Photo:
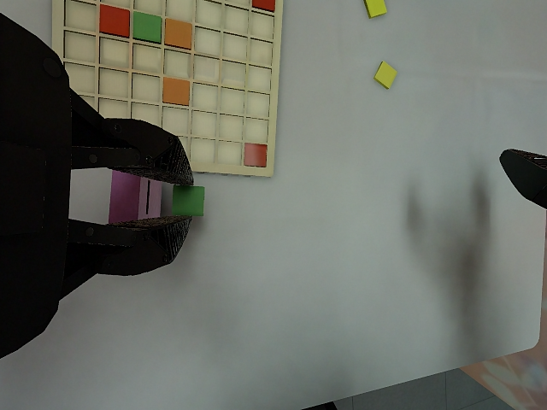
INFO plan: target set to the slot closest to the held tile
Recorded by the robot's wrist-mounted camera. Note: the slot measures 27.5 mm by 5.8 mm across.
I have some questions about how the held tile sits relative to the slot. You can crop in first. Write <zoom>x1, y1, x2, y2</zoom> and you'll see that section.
<zoom>110, 150, 220, 260</zoom>
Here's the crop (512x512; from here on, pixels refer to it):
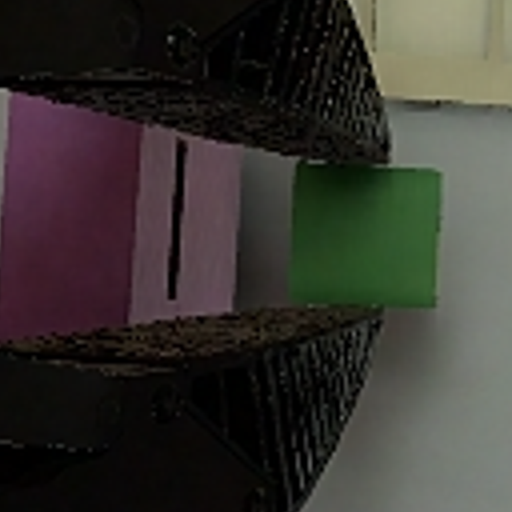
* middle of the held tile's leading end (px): [294, 231]
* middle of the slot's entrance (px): [177, 219]
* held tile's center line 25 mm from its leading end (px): [437, 239]
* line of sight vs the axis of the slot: 75.4°
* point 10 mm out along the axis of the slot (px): [235, 222]
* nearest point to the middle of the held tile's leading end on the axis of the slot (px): [305, 225]
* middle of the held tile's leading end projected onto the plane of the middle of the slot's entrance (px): [158, 225]

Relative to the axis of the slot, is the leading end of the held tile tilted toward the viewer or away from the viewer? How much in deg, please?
away, 4.6°

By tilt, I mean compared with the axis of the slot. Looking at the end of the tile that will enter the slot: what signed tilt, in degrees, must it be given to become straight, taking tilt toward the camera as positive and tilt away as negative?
4.6°

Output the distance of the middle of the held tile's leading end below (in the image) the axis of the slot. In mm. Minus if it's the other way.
+1.3

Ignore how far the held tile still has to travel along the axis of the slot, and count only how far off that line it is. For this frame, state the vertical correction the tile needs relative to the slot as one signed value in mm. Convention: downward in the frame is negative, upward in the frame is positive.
+1.3 mm

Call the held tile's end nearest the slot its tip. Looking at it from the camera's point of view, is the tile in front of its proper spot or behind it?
front
